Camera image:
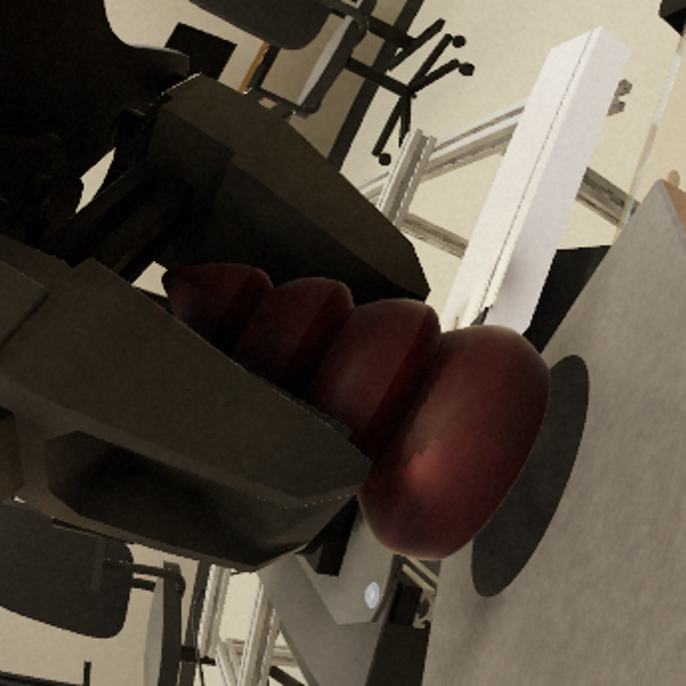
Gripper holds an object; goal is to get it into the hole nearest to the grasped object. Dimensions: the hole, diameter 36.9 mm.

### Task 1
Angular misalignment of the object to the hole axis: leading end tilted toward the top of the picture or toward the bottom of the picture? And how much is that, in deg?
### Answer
down, 8°
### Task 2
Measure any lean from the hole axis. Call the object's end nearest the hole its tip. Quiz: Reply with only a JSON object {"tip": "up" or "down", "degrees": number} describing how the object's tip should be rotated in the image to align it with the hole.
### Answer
{"tip": "up", "degrees": 8}
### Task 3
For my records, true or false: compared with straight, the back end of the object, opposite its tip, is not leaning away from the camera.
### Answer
True
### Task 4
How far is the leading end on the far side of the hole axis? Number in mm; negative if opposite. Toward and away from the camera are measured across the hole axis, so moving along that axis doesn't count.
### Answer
-0.3
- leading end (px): [493, 464]
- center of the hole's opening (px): [523, 473]
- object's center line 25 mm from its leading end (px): [337, 374]
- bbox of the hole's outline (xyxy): [471, 355, 589, 597]
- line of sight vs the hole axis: 74°
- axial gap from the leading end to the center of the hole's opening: 4.6 mm
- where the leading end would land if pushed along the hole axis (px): [522, 475]
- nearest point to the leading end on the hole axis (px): [494, 461]
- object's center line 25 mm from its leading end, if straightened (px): [326, 398]
